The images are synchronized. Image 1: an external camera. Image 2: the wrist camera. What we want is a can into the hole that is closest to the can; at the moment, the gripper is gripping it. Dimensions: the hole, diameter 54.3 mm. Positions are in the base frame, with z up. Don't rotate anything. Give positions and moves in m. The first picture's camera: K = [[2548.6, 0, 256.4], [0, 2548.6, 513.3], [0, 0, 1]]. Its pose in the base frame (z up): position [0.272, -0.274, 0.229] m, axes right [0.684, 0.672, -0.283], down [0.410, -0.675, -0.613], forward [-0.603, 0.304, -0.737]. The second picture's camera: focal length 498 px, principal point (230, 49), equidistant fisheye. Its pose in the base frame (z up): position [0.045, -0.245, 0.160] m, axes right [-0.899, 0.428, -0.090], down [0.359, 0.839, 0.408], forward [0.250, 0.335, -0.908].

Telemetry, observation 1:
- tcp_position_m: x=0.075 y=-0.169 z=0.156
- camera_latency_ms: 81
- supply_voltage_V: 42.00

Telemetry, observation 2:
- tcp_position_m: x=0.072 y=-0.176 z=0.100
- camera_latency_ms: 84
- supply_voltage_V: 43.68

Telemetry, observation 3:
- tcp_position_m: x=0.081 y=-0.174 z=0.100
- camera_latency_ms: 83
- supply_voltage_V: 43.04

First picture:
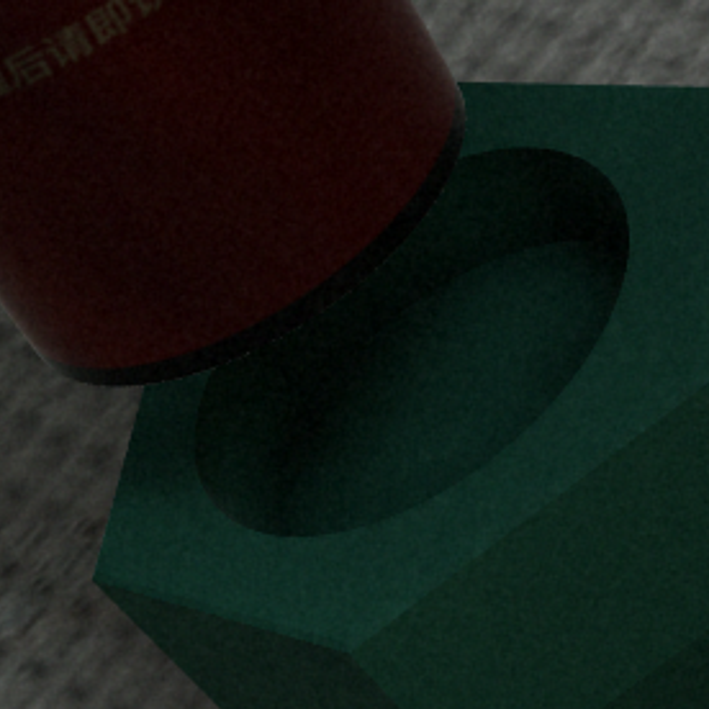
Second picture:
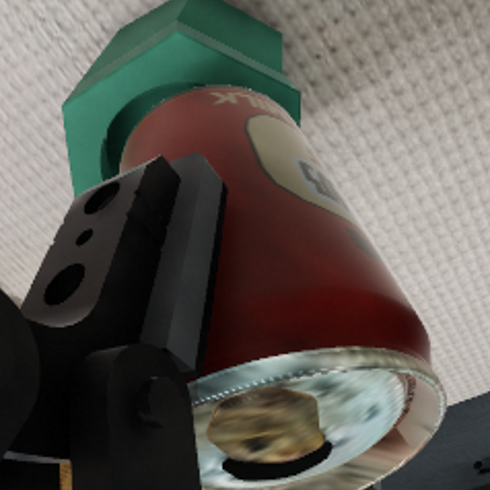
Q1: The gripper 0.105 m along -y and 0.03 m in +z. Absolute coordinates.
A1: x=0.081 y=-0.279 z=0.130
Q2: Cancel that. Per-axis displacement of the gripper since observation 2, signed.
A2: x=0.009 y=0.002 z=0.000
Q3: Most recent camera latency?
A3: 83 ms
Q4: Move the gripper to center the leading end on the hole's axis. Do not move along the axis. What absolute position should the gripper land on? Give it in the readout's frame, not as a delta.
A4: x=0.090 y=-0.172 z=0.103
